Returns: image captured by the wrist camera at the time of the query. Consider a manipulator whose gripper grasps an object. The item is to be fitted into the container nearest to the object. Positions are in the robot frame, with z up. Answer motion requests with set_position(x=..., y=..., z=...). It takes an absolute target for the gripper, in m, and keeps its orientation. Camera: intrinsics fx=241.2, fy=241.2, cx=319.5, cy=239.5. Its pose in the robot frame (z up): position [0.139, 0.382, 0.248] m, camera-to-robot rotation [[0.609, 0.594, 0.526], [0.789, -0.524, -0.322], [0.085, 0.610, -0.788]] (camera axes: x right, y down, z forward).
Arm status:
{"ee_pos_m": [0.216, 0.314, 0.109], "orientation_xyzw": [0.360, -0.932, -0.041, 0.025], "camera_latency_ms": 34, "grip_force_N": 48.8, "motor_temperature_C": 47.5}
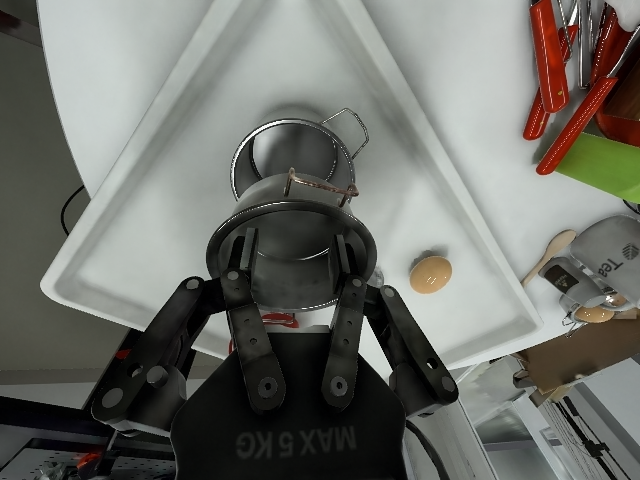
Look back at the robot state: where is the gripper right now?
[0.216, 0.314, 0.109]

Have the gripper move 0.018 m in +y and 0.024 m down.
set_position(x=0.216, y=0.332, z=0.085)

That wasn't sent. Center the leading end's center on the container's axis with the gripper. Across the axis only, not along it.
set_position(x=0.203, y=0.326, z=0.109)
